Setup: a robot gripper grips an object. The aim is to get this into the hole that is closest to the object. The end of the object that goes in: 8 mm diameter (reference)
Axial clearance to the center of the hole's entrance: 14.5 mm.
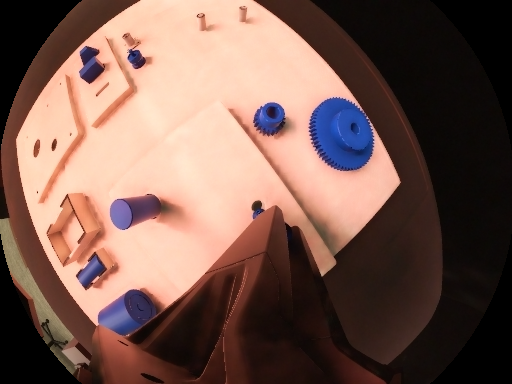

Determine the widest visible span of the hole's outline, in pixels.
14
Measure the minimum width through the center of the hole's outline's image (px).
14
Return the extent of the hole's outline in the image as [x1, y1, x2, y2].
[251, 200, 265, 214]
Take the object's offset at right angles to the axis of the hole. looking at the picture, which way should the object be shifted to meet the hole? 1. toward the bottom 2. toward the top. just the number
2
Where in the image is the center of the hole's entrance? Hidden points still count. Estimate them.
(258, 207)
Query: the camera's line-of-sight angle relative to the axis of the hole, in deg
10.4
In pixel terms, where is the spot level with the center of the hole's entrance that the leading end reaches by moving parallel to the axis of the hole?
(256, 211)
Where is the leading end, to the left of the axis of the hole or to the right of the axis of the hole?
left
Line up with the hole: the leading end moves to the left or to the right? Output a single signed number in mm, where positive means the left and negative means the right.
-1.6
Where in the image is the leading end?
(259, 214)
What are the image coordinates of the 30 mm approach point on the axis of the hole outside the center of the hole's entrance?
(267, 214)
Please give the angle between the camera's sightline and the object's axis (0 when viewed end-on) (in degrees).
26.8
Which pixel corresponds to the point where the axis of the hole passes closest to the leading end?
(262, 210)
